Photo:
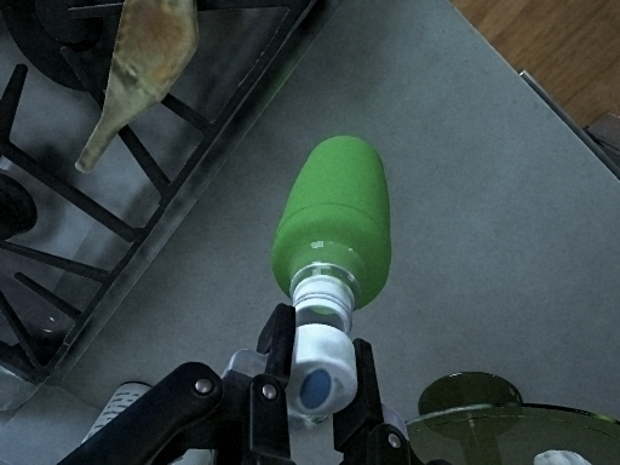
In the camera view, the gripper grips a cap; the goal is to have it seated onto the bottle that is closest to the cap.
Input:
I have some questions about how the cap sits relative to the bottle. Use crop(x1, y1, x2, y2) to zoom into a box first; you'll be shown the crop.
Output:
crop(240, 270, 390, 420)
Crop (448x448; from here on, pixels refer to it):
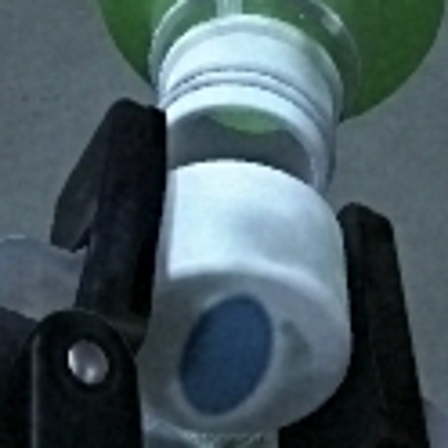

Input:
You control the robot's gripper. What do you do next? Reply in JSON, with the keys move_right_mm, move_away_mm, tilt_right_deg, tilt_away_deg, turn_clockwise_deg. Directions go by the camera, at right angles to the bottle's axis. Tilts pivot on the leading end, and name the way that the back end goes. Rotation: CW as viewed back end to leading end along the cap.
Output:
{"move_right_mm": -0.1, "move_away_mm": 2.4, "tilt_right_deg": -6, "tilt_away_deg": 1, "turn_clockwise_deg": 0}

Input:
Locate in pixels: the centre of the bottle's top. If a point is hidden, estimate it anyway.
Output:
(237, 175)

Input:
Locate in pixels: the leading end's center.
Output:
(226, 249)

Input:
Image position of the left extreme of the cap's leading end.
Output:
(111, 239)

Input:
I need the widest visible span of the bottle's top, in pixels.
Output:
181 px

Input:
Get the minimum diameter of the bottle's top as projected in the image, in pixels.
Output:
138 px

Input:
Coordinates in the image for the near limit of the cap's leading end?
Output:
(240, 160)

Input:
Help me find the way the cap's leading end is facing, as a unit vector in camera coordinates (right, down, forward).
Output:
[0.02, -0.47, 0.88]

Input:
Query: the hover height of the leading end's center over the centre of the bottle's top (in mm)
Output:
16.7 mm

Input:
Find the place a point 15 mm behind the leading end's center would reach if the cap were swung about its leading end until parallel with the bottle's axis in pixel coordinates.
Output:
(213, 343)

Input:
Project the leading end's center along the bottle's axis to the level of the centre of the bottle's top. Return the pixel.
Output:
(239, 162)
